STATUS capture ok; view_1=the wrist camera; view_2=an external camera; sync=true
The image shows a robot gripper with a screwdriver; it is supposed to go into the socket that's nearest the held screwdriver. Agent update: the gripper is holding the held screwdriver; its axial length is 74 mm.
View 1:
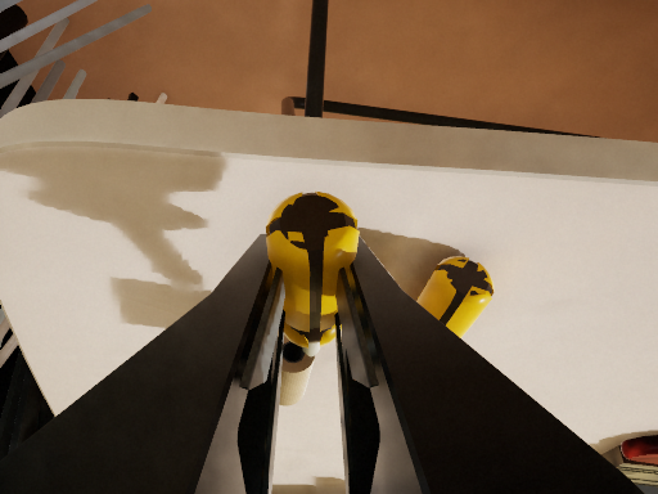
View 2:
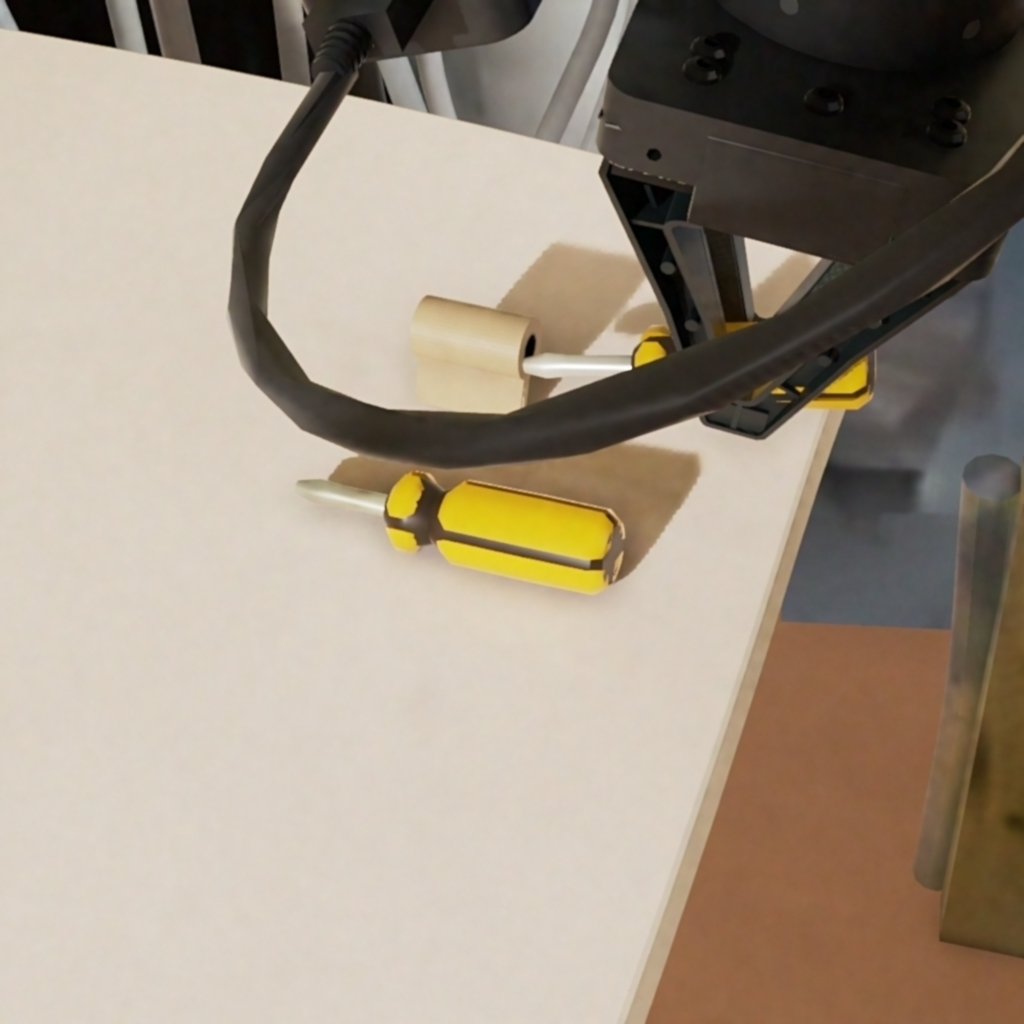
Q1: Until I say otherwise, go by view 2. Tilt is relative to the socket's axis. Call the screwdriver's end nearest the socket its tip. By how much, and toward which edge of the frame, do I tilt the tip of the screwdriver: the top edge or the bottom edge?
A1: 11.8° toward the top edge
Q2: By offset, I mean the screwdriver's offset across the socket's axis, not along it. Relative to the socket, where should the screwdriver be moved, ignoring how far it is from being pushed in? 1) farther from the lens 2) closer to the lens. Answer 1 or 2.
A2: 1
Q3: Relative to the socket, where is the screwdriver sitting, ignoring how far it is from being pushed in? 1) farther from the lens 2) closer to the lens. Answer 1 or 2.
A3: 2
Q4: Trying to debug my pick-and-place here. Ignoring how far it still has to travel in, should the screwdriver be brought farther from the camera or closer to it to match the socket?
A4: Farther
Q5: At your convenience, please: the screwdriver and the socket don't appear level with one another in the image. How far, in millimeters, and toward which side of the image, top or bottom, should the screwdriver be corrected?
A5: Toward the top, 3.6 mm
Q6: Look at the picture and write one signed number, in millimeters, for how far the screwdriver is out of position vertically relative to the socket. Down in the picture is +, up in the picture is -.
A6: +3.6 mm
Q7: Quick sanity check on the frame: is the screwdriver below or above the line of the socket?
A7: Below
